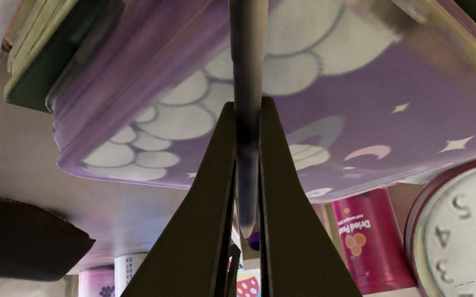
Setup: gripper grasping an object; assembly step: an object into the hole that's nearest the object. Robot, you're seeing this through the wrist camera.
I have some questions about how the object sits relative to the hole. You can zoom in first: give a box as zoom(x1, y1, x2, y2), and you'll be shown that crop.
zoom(190, 197, 290, 297)
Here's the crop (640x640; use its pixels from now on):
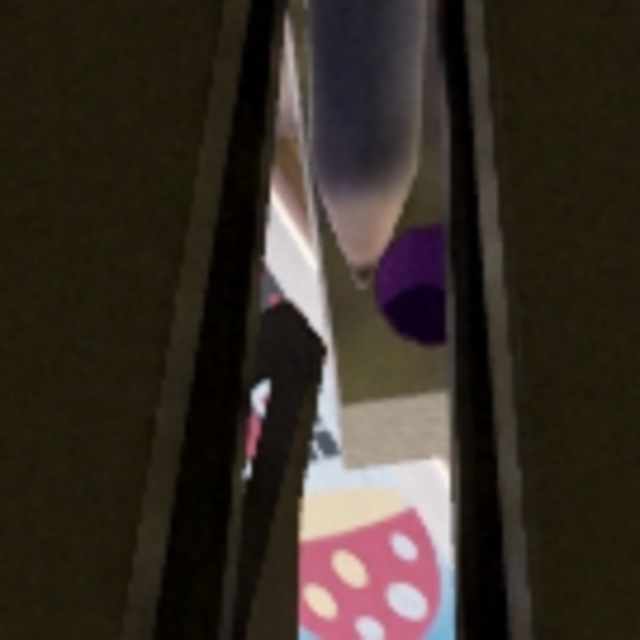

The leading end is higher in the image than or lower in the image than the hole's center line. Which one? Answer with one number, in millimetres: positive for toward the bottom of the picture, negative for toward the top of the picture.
0.3

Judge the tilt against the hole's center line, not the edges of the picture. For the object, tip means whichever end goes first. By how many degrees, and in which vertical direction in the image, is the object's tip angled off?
11° down

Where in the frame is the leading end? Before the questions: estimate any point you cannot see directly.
(363, 281)

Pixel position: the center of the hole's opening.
(434, 285)

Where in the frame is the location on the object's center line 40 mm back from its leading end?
(364, 39)

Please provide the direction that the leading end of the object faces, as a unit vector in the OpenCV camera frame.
[0.02, 0.56, 0.83]

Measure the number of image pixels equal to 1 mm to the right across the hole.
13.3

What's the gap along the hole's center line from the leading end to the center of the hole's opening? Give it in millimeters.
Can't tell exactly from nearly end-on: probably 0 to 17 mm. A look from the side would settle it.

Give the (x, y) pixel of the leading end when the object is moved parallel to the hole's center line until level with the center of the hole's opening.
(363, 288)
